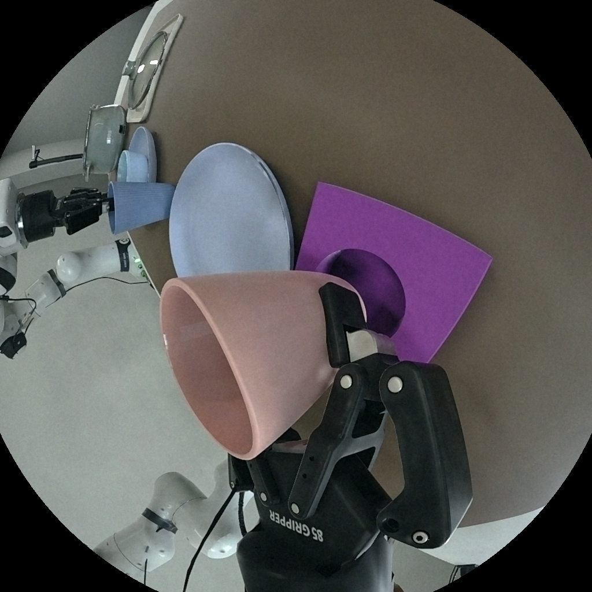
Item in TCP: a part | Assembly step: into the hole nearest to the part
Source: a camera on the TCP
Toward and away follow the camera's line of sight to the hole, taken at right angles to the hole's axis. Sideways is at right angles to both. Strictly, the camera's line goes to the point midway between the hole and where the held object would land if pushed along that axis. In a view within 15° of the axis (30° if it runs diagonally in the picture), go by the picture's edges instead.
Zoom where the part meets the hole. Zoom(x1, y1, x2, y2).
zoom(180, 210, 480, 510)
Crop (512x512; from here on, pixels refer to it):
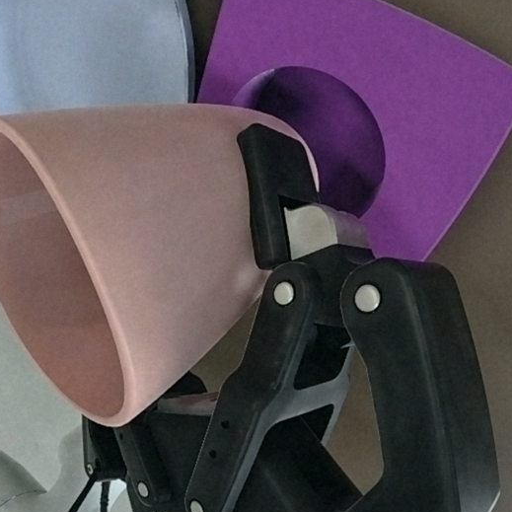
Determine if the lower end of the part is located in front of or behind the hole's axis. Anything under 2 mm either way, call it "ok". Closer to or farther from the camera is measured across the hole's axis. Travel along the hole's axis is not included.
Behind
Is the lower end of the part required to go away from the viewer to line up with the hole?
No
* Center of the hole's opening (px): (297,155)
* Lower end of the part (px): (259,177)
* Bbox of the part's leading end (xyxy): [208, 112, 319, 238]
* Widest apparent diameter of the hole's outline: 176 px
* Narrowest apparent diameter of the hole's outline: 153 px
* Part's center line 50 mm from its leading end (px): (174,218)
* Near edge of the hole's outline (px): (362,100)
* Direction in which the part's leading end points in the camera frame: [0.65, -0.19, 0.74]
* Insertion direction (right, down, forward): [0.59, -0.30, 0.75]
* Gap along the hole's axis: 4.3 mm
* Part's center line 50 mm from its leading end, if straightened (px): (184,235)
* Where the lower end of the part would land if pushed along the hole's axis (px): (264,173)
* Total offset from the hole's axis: 18.1 mm
